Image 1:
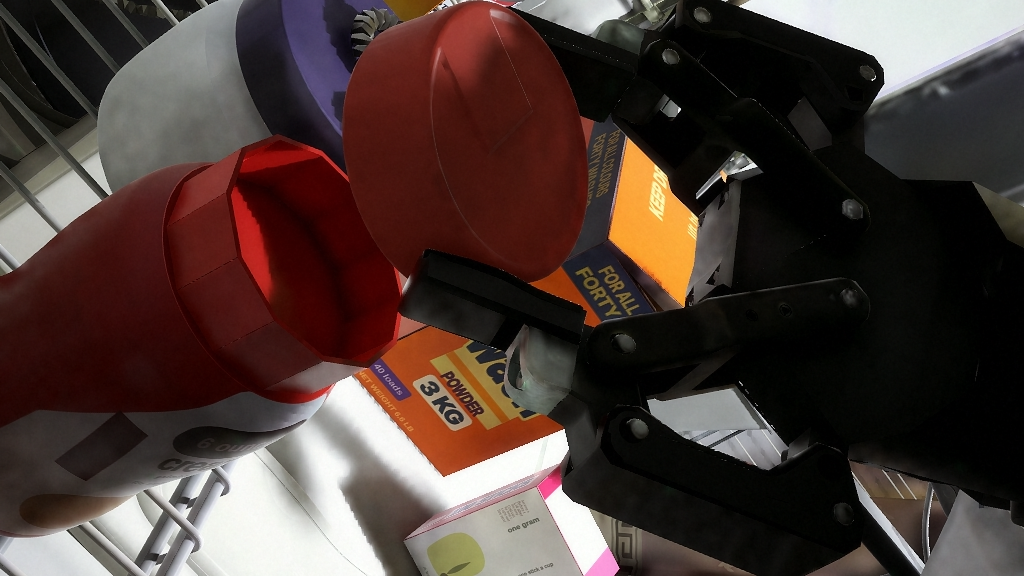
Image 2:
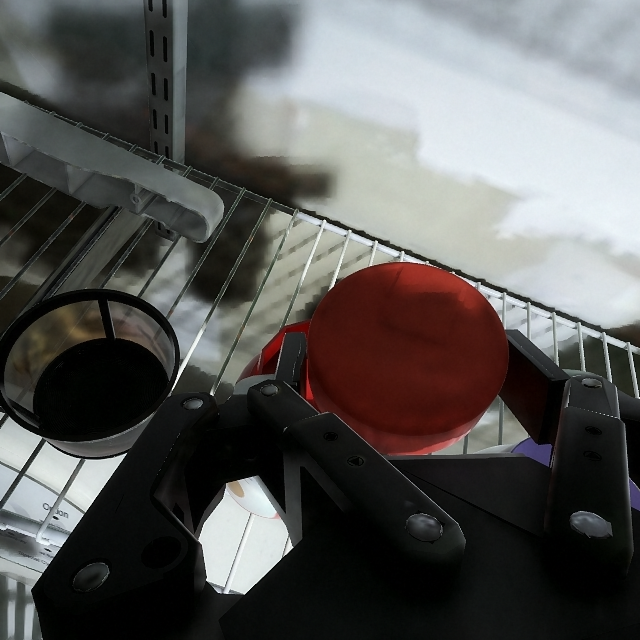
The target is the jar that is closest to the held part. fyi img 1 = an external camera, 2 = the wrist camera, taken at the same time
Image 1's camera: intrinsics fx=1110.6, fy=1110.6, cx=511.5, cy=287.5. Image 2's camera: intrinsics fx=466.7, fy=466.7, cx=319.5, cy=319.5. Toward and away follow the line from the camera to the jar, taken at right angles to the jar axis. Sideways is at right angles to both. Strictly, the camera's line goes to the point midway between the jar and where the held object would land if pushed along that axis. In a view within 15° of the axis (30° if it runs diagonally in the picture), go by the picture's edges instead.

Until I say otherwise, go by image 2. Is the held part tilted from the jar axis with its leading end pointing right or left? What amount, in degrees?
right, 12°
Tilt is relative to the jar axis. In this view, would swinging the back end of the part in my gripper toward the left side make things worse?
Yes
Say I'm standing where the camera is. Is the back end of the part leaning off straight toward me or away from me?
Toward
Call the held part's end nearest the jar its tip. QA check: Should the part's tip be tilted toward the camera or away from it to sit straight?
The tip should be tilted 11° toward the camera.
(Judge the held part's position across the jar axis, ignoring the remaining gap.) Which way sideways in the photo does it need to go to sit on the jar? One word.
left
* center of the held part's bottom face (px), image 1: [438, 161]
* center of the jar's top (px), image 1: [323, 248]
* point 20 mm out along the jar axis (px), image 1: [391, 212]
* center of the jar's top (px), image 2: [328, 377]
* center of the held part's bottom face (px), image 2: [398, 367]
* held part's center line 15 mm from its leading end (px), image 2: [403, 347]
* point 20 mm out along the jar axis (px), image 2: [343, 354]
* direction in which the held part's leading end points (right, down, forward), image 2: [0.03, 0.52, 0.85]
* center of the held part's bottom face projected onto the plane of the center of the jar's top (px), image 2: [372, 397]
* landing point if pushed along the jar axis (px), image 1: [350, 209]
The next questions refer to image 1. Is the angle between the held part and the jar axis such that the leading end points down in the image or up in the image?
up
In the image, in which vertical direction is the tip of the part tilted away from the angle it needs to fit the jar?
Up
